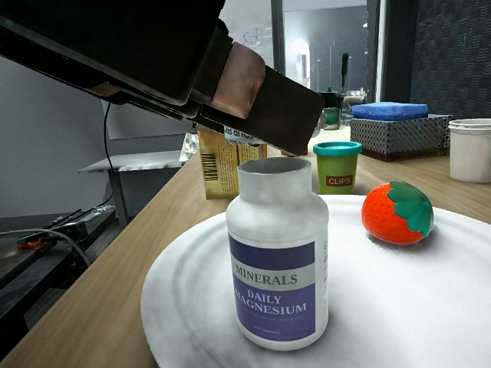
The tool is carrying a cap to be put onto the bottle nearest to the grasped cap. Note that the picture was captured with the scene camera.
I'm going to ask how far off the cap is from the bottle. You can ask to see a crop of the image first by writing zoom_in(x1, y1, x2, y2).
zoom_in(220, 70, 380, 230)
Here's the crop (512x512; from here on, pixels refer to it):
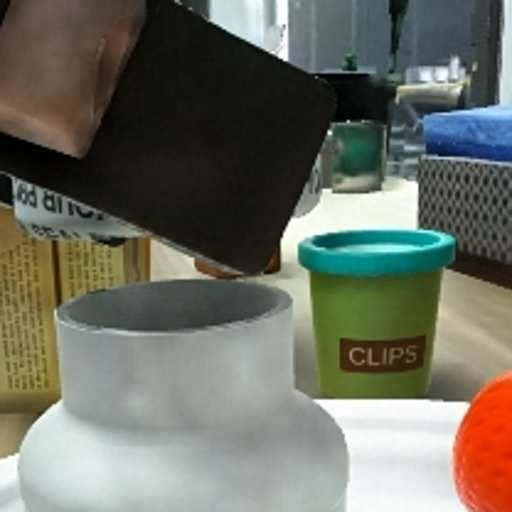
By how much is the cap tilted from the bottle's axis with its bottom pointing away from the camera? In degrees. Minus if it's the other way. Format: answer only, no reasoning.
-5
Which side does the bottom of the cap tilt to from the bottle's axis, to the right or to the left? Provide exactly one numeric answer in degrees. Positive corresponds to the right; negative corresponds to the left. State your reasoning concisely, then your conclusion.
Bottom at (167, 225)
10 mm back along its center line: (162, 148)
If it were straight, that would be at (163, 148)
The difference has a component of 1.5 px to the left
At about 7.76 px/mm, that's 1.5 / 7.76 = 0.2 mm
Its top leans asin(0.2 / 10) = 1° that way, so its bottom points to the right
Final answer: 1
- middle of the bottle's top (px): (171, 302)
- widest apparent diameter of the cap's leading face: 298 px
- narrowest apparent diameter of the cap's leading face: 17 px
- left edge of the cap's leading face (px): (22, 237)
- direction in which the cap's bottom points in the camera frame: [0.09, 0.98, 0.20]
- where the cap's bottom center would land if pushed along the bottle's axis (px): (171, 302)
